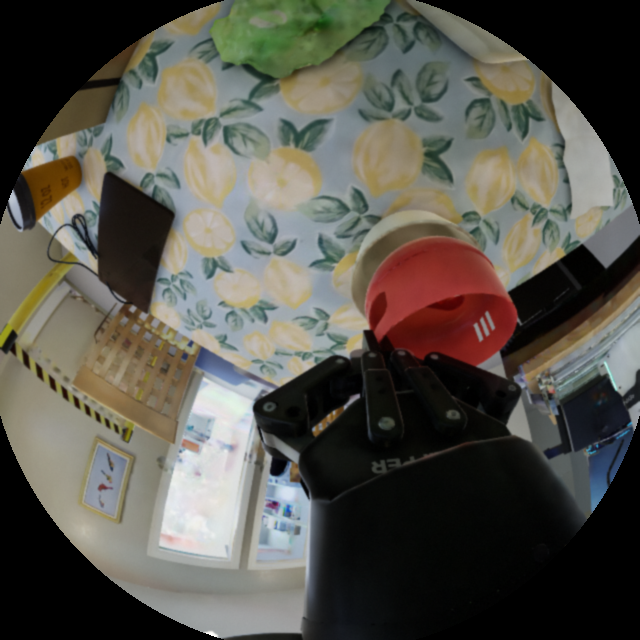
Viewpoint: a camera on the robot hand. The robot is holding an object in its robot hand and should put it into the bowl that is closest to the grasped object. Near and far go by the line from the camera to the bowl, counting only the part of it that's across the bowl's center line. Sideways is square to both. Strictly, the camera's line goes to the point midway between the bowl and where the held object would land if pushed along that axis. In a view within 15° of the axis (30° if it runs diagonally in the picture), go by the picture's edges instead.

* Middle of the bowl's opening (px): (421, 287)
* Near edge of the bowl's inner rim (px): (396, 229)
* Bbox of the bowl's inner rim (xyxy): [353, 223, 484, 331]
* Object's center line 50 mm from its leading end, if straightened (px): (441, 325)
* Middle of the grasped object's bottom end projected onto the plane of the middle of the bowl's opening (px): (423, 276)

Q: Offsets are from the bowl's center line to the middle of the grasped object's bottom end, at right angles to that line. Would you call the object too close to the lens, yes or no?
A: Yes

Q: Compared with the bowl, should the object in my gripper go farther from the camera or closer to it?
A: It should go farther from the camera.

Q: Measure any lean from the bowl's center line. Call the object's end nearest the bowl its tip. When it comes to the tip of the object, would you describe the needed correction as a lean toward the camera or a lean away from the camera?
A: Away
